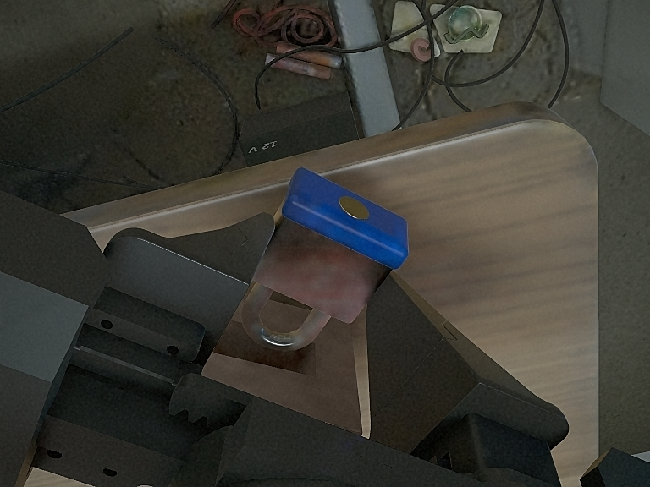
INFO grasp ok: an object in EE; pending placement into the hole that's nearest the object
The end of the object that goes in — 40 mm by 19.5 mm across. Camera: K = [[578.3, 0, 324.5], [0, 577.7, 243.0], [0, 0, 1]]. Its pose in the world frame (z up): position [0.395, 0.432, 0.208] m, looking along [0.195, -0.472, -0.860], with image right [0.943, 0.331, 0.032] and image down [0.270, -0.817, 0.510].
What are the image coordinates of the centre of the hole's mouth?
[265, 346]
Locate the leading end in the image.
[264, 344]
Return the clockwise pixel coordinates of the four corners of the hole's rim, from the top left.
[217, 316], [314, 341], [315, 377], [209, 351]
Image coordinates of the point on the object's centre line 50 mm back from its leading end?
[324, 253]
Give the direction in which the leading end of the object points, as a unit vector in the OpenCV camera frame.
[-0.46, 0.71, 0.54]
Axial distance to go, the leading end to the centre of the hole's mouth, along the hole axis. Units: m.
0.0049 m
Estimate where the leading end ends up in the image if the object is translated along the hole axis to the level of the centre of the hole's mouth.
[261, 353]
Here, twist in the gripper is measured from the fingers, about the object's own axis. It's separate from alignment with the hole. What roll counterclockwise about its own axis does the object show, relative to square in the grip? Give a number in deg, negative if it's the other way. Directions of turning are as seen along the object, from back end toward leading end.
-2
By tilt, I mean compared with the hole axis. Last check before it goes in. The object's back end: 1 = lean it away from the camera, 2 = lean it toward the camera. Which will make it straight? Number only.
1
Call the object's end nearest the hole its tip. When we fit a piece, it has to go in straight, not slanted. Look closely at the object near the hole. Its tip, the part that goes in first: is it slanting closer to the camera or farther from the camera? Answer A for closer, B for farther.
B
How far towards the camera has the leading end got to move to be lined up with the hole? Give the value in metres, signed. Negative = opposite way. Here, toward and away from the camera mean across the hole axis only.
-0.0049
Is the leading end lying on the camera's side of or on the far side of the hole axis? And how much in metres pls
Camera's side, 0.0049 m
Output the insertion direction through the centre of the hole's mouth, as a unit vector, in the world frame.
[0.00, -1.00, 0.00]
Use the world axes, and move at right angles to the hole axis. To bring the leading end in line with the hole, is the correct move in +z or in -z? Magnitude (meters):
-z, 0.0048 m
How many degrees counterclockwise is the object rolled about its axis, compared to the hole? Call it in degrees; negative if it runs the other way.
-5
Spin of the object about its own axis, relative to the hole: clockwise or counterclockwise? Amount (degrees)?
Clockwise, 5 degrees
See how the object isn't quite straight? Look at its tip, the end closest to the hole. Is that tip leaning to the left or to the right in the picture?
Left
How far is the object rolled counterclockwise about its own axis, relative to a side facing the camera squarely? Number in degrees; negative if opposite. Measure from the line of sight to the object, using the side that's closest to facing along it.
+14
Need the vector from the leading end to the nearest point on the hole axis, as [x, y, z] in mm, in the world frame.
[1.5, 0.0, -4.8]
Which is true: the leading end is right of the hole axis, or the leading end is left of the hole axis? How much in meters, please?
Left, 0.0006 m
